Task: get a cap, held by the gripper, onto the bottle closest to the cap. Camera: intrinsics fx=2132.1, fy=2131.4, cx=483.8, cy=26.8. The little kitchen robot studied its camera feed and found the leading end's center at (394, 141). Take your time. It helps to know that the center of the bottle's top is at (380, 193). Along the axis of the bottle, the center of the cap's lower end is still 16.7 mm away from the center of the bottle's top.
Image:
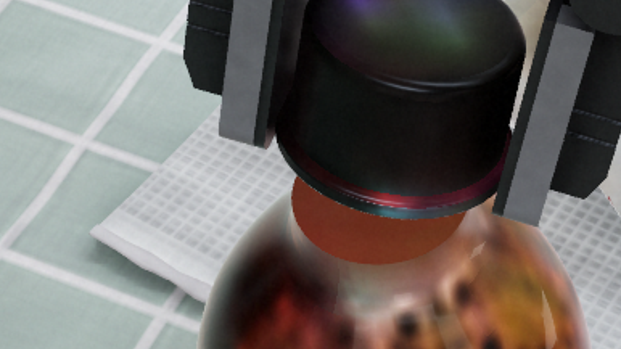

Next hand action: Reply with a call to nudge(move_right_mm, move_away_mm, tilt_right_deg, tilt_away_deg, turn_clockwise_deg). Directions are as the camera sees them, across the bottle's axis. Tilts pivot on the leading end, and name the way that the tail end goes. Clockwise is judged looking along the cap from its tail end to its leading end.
nudge(-2.5, 4.6, -12, -10, 0)
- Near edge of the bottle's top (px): (385, 265)
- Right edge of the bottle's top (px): (470, 186)
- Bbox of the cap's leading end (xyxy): [274, 69, 511, 220]
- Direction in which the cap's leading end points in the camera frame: [-0.17, 0.81, 0.57]
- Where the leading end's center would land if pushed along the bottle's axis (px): (399, 216)
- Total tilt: 15.3 deg
